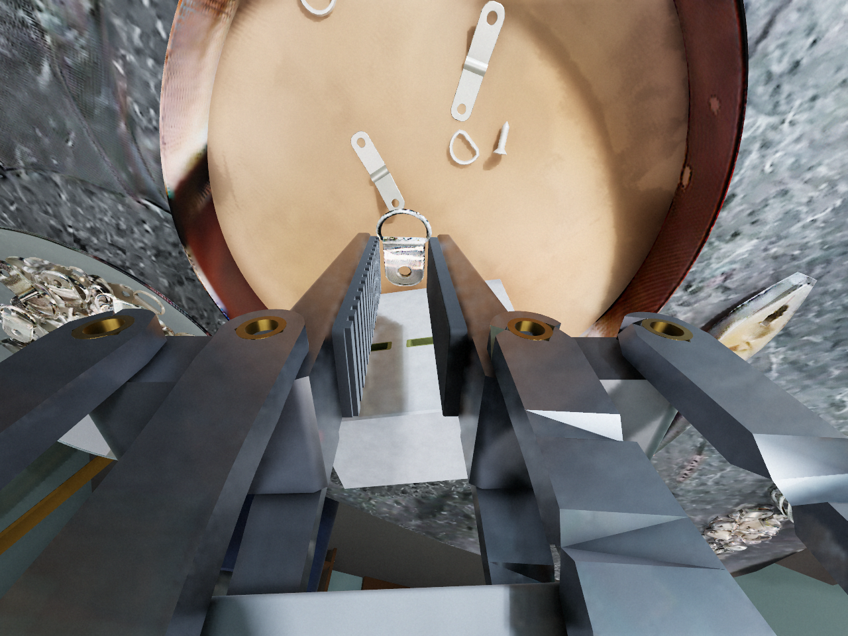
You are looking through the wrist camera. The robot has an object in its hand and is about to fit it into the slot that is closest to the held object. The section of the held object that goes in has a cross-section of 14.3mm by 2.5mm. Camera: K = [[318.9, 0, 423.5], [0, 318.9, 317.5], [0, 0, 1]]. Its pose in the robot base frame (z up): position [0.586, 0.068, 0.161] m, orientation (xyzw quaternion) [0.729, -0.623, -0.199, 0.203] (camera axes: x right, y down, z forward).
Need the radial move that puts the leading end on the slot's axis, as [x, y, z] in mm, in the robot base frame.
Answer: [1.6, -5.5, 0.1]
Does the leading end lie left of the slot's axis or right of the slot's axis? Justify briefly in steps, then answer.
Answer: Leading end at (404, 285), slot at (429, 340)
Gap along the axis ≈ 26.9 mm
Pushed straight in, it lands at (416, 341)
Its miss has a component of 13.4 px left
Scale that way ≈ 2.37 px/mm
Offset = 13.4 / 2.37 = 5.7 mm
So: left
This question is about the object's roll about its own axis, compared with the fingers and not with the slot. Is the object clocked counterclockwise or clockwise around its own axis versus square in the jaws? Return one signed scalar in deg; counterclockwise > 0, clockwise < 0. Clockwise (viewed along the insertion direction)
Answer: -3
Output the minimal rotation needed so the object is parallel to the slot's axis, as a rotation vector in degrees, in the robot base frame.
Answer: [-3, 11, 10]
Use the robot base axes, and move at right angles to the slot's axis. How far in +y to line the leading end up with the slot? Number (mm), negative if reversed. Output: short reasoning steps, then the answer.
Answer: Move right ≈ 5.7 mm, along [0.28, -0.95, -0.15]
Move away from the camera ≈ -1.0 mm, along [-0.04, 0.14, -0.99]
y: 5.7 × -0.95 + -1.0 × 0.14 = -5.6 mm
So: -5.6
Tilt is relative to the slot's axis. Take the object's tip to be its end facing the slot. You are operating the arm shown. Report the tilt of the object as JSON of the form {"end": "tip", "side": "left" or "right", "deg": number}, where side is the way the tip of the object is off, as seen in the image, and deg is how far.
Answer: {"end": "tip", "side": "left", "deg": 8}
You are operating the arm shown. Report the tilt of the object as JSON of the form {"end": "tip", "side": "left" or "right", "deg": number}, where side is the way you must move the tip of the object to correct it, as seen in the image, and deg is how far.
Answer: {"end": "tip", "side": "right", "deg": 8}
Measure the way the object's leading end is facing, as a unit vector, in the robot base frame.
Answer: [-0.97, -0.11, -0.20]
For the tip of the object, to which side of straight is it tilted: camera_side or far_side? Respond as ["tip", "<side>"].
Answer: ["tip", "far_side"]
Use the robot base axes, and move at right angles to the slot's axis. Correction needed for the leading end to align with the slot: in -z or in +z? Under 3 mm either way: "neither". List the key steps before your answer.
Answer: Move right ≈ 5.7 mm, along [0.28, -0.95, -0.15]
Move away from the camera ≈ -1.0 mm, along [-0.04, 0.14, -0.99]
z: 5.7 × -0.15 + -1.0 × -0.99 = 0.1 mm
So: neither
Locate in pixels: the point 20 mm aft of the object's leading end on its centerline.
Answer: (404, 238)
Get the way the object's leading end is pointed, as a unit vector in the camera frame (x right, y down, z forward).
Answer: [-0.03, 0.71, 0.70]
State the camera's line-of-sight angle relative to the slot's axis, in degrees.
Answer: 54
